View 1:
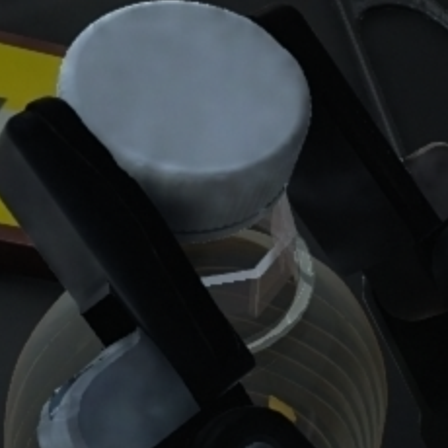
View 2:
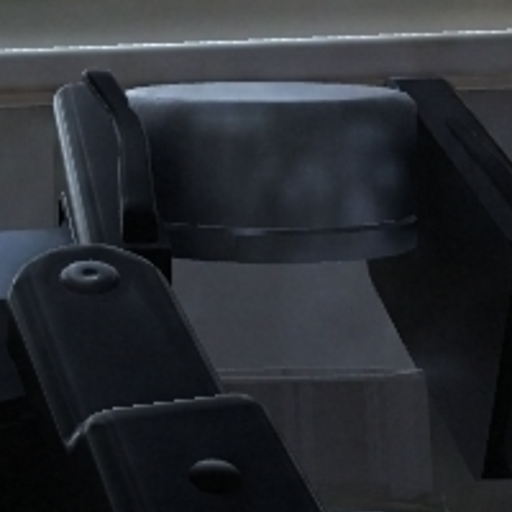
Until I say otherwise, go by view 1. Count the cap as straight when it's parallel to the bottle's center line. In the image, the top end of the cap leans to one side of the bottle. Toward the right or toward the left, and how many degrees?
Toward the right, 7°
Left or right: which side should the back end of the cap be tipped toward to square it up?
Left
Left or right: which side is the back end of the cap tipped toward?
Right
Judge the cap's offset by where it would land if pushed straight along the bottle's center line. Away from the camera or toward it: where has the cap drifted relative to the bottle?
Away from it
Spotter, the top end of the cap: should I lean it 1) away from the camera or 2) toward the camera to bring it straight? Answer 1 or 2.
1
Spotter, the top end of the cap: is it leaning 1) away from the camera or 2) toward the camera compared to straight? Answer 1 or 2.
2
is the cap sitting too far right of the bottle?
no
